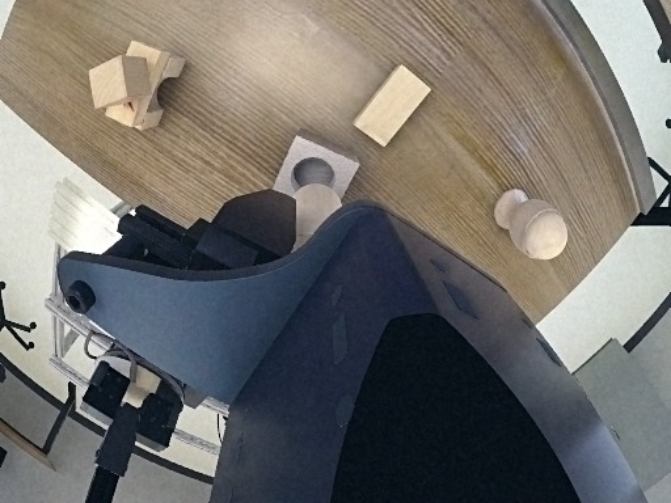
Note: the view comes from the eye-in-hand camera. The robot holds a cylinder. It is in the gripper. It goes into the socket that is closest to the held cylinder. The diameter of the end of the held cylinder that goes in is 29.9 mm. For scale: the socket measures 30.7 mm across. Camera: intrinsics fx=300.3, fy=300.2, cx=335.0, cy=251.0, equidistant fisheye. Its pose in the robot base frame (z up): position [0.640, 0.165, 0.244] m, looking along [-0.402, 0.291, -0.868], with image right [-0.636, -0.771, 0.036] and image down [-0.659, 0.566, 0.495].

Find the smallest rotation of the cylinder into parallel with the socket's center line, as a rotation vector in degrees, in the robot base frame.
[-7, -5, 0]
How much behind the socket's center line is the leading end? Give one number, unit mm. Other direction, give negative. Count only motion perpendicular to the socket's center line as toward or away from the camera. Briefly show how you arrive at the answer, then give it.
Leading end at (315, 209), socket at (312, 178)
Gap along the axis ≈ 40.7 mm
Pushed straight in, it lands at (316, 187)
Its miss has a component of 8.6 px away from the viewer
Scale that way ≈ 1.38 px/mm
Offset = 8.6 / 1.38 = 6.2 mm
Answer: 6.2
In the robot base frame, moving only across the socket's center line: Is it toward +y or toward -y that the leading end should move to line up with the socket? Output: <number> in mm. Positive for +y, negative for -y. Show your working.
Move to the right ≈ -3.4 mm, along [-0.72, -0.69, 0.00]
Move away from the viewer ≈ -6.2 mm, along [-0.69, 0.72, 0.00]
y: -3.4 × -0.69 + -6.2 × 0.72 = -2.1 mm
Answer: -2.1
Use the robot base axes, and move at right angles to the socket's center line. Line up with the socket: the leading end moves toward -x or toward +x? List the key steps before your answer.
Move to the right ≈ -3.4 mm, along [-0.72, -0.69, 0.00]
Move away from the viewer ≈ -6.2 mm, along [-0.69, 0.72, 0.00]
x: -3.4 × -0.72 + -6.2 × -0.69 = 6.7 mm
Answer: +x
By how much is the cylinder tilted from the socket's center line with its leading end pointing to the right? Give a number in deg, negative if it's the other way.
-1
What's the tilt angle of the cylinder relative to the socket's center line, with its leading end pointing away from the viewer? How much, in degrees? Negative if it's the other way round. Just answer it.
9
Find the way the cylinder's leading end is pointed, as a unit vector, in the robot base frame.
[-0.09, 0.12, -0.99]
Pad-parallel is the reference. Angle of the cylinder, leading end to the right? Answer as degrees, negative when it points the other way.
1
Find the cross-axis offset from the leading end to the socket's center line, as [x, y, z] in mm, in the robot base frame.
[6.8, -2.2, 0.0]
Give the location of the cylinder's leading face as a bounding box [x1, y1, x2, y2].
[289, 183, 341, 234]
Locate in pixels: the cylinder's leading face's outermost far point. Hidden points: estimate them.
(313, 234)
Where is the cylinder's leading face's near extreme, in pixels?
(317, 183)
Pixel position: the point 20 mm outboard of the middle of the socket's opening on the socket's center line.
(311, 187)
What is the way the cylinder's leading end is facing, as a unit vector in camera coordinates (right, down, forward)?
[-0.07, -0.36, 0.93]
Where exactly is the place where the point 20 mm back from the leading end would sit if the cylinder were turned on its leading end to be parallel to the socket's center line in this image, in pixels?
(314, 223)
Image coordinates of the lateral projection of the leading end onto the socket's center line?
(310, 198)
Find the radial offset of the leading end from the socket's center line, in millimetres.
7.1
